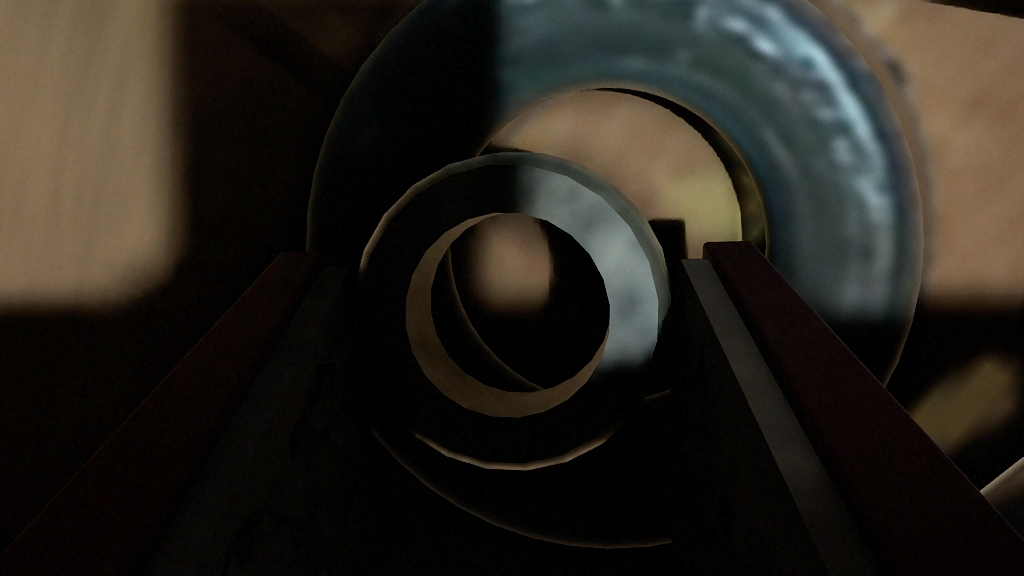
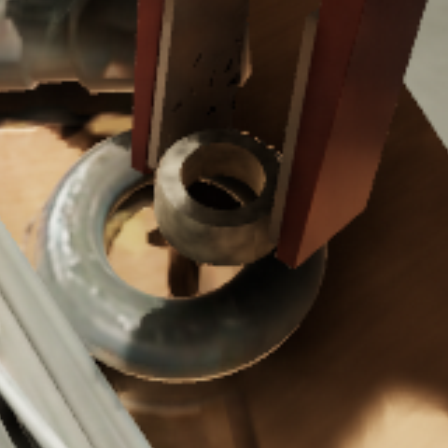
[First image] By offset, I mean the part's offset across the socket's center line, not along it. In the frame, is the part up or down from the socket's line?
It's down from the line in the frame.
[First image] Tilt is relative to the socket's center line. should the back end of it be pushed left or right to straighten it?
right
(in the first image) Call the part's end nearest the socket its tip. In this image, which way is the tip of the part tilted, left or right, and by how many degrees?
Right, 2 degrees
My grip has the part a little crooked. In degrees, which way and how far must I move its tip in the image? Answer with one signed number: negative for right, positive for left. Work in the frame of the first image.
2°
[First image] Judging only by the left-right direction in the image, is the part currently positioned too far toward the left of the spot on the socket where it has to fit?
Yes
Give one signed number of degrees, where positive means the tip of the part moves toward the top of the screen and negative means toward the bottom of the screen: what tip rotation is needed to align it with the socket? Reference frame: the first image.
-2
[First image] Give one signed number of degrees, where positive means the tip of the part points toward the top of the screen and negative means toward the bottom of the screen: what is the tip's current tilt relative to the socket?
2
